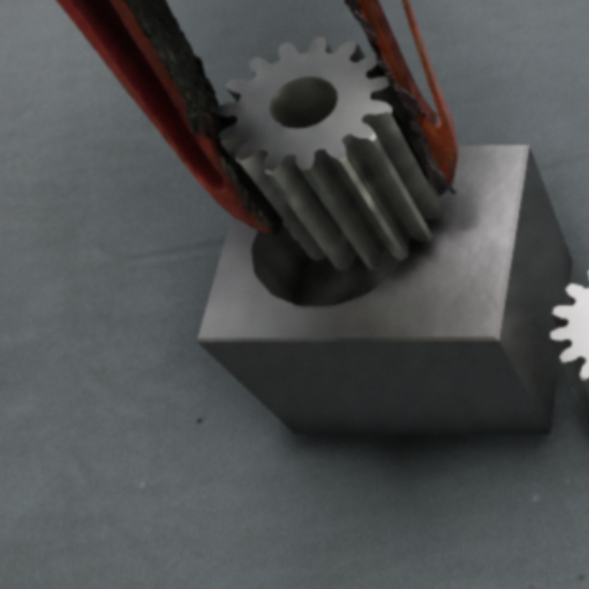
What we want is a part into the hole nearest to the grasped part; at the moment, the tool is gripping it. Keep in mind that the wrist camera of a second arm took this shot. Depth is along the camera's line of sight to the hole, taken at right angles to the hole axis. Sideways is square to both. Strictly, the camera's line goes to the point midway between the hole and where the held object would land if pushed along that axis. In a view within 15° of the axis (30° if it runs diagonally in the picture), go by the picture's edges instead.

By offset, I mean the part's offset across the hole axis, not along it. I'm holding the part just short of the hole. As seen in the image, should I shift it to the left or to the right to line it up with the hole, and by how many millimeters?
To the left, 13.5 mm
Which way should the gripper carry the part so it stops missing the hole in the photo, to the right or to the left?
It should carry it to the left.
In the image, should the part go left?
Yes
